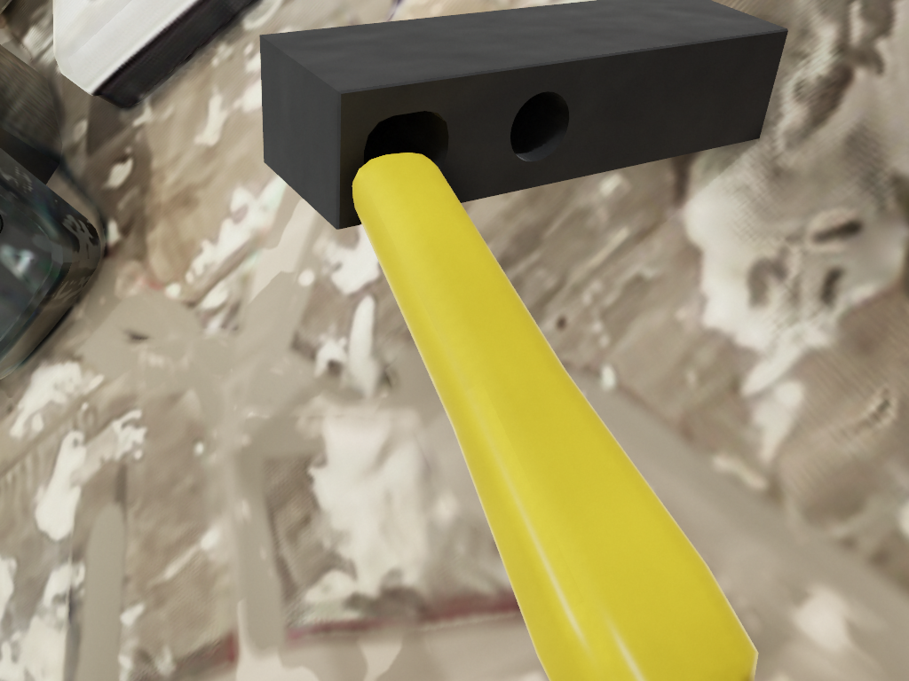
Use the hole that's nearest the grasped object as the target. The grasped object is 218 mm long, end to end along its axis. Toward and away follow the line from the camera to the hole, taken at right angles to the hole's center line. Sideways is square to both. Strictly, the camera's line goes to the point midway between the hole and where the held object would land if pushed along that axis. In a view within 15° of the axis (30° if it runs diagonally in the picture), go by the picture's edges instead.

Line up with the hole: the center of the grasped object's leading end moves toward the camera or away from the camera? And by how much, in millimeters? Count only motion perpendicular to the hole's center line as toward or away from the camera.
Away, 1.7 mm

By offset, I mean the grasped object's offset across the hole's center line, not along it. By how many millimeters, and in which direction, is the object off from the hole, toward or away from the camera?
1.7 mm toward the camera

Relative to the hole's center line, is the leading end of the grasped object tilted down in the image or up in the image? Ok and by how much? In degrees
Up, 17°

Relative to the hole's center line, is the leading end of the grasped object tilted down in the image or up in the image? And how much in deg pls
Up, 17°

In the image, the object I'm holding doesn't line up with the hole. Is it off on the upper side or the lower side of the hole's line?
lower

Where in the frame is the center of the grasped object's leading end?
(392, 179)

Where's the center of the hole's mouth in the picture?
(407, 151)

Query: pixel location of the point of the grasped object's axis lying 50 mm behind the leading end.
(513, 411)

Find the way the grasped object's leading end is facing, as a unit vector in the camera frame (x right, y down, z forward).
[-0.37, -0.74, 0.57]

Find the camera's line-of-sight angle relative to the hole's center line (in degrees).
39°

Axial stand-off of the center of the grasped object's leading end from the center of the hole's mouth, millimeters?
3.3 mm

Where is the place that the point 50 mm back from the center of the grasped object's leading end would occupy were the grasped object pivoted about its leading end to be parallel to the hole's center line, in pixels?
(580, 327)

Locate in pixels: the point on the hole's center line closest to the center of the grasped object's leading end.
(417, 158)

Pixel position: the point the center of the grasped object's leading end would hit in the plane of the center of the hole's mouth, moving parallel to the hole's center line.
(382, 171)
